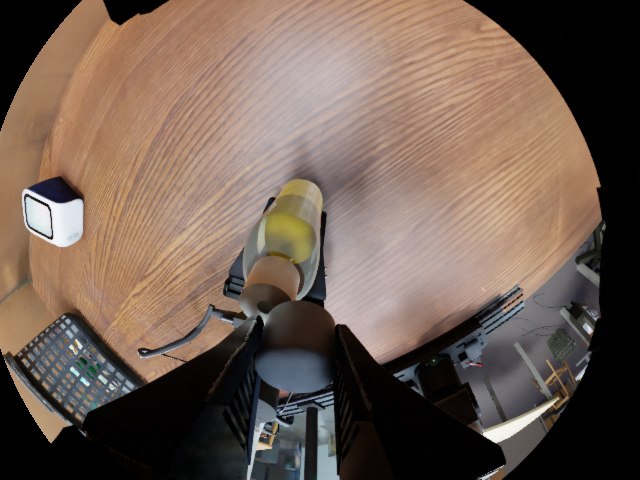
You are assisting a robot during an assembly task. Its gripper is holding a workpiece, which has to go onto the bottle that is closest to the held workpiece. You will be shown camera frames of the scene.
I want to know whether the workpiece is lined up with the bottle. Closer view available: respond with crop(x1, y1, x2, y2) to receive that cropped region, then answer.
crop(200, 190, 420, 410)
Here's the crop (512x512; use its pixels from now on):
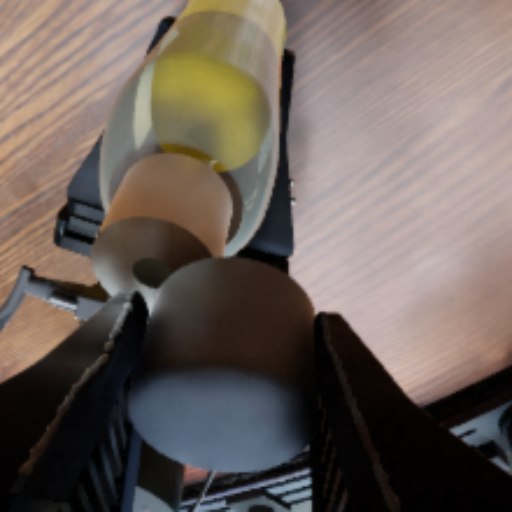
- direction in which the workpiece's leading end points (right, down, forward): [0.01, -0.35, 0.94]
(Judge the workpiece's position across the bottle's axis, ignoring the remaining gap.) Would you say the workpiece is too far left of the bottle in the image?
No
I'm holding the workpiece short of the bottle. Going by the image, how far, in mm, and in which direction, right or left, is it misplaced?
18 mm, right
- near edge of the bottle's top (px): [160, 221]
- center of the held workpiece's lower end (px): [233, 322]
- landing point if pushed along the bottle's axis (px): [235, 306]
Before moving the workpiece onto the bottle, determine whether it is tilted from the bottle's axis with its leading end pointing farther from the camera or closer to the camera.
farther
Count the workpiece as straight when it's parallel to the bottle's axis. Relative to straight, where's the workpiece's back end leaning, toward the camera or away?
It's leaning toward the camera.
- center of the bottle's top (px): [152, 273]
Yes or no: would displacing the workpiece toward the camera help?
Yes
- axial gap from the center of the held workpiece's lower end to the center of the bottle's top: 4 mm
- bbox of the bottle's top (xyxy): [90, 219, 217, 319]
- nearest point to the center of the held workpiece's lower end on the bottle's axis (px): [147, 288]
